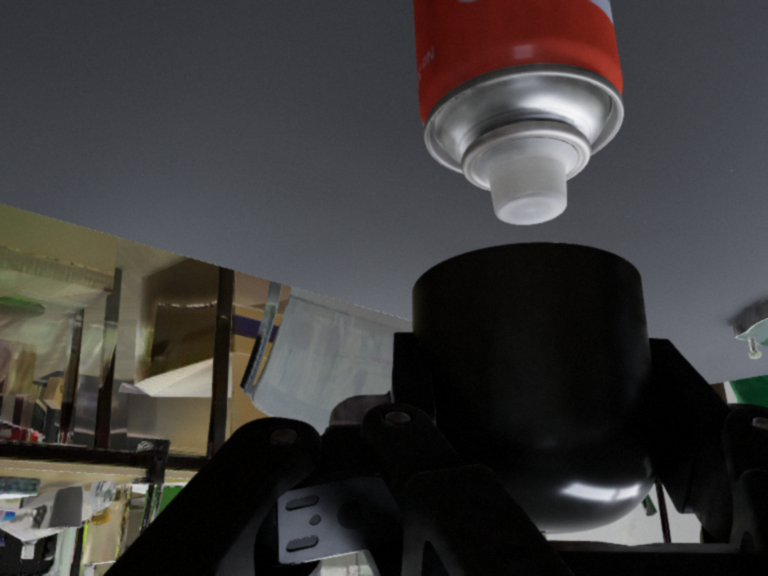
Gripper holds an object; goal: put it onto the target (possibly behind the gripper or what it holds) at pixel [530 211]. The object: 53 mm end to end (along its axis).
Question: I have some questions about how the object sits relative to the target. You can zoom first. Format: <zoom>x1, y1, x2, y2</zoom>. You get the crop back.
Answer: <zoom>328, 136, 768, 576</zoom>
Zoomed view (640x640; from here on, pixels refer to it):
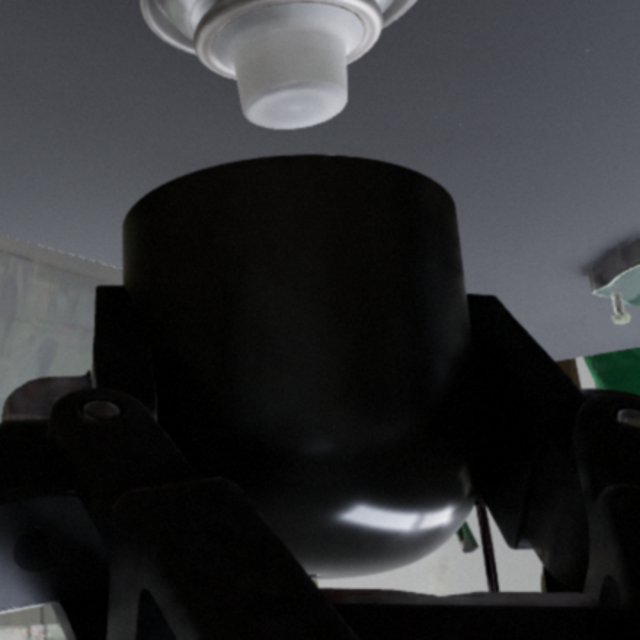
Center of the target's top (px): [295, 109]
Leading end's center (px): [284, 227]
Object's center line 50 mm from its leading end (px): [306, 552]
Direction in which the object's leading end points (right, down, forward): [0.02, -0.92, 0.40]
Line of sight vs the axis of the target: 65.3°
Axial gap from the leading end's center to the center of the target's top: 22 mm
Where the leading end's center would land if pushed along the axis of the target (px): [272, 103]

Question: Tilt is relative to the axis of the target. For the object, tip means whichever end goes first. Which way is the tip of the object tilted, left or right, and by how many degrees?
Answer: Right, 1.9 degrees

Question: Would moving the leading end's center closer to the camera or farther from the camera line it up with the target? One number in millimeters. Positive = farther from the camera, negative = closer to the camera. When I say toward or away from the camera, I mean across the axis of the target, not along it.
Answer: 4

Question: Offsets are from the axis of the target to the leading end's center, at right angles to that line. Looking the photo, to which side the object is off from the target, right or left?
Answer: Left

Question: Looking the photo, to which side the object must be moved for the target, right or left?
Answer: Right

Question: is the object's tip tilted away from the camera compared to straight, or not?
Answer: yes

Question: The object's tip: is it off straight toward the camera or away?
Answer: Away, by 4.4°.
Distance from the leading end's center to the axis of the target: 5 mm
